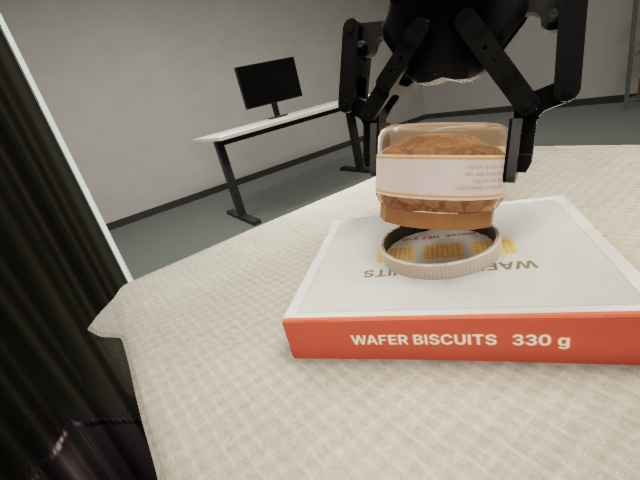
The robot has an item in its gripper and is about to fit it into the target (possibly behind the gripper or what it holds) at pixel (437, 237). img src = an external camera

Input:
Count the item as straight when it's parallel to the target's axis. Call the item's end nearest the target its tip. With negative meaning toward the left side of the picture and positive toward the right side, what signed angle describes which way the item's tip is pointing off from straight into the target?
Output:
-10°
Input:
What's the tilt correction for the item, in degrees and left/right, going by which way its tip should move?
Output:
10° right
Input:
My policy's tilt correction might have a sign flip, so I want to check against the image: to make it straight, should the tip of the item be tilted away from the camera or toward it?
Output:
The tip should be tilted away from the camera.
